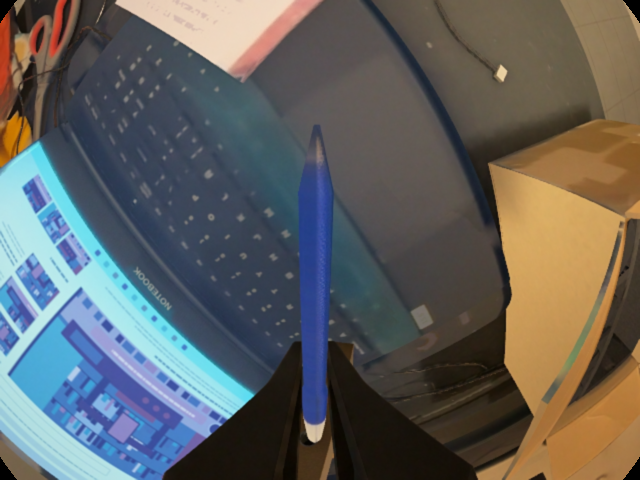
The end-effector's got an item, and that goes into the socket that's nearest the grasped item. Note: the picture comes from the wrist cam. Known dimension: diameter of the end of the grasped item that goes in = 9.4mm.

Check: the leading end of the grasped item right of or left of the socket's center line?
Right
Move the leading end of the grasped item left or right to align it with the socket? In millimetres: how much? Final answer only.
Left, 3.4 mm
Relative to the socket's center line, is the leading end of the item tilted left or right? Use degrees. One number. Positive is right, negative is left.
-4
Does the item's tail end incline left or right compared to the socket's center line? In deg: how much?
Right, 4°
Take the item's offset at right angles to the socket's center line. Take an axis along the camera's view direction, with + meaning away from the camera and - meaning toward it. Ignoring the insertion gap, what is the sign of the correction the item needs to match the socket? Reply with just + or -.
+
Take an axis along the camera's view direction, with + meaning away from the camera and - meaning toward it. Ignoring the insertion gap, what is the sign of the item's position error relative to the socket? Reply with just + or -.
-
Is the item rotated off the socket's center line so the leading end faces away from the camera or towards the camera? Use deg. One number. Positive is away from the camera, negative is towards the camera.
1
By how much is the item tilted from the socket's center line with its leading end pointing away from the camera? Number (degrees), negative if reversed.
1
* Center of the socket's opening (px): (308, 438)
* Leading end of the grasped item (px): (314, 440)
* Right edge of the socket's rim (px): (316, 437)
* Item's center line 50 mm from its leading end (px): (314, 401)
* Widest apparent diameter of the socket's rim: 17 px
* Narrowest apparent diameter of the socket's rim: 14 px
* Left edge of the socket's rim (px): (300, 439)
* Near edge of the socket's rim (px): (309, 445)
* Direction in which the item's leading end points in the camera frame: [-0.01, 0.92, 0.40]
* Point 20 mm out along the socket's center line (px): (305, 425)
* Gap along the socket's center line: 0.3 mm
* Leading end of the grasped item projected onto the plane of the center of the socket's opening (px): (314, 440)
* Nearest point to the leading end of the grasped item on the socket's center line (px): (308, 438)
